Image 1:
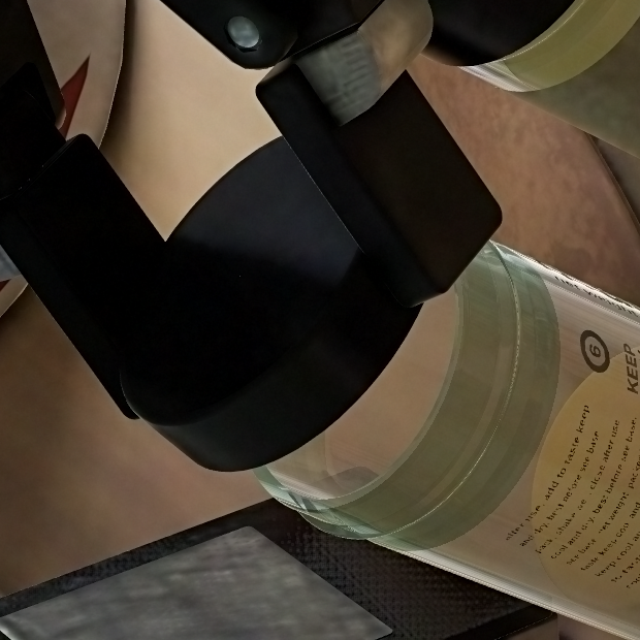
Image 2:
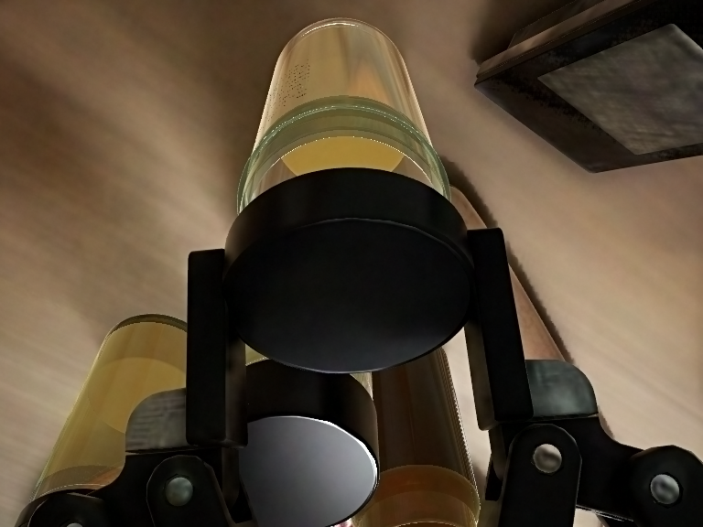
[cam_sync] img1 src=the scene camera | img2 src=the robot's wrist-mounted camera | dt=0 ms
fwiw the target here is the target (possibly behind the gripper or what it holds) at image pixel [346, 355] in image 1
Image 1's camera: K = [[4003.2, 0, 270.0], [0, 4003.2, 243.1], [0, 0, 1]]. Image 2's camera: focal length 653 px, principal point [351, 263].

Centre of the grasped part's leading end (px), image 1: [306, 317]
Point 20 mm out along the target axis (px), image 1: [244, 312]
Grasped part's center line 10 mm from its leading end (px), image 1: [257, 278]
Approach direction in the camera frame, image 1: [0.72, 0.31, 0.62]
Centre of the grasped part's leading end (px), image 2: [348, 260]
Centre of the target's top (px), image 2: [345, 228]
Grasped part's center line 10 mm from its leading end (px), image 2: [349, 297]
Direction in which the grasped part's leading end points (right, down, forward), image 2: [-0.04, -0.75, 0.66]
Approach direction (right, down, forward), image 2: [-0.02, -0.53, 0.84]
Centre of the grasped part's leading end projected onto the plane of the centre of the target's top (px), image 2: [347, 241]
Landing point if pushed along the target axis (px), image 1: [345, 334]

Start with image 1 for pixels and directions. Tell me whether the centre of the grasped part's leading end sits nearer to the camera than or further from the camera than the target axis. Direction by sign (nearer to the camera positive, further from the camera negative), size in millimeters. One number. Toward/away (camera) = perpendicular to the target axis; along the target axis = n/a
-2.0

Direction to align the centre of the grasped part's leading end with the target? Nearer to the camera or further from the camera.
Nearer

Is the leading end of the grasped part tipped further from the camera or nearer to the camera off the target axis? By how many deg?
Nearer, 9 deg

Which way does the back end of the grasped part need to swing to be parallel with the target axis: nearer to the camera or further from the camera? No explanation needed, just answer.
Nearer

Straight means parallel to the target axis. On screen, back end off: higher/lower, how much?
Higher, 14°

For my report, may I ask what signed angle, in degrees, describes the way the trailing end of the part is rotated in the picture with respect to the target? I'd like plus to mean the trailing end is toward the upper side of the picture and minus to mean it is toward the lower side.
+14°

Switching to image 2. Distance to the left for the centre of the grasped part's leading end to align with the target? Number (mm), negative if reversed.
0.4
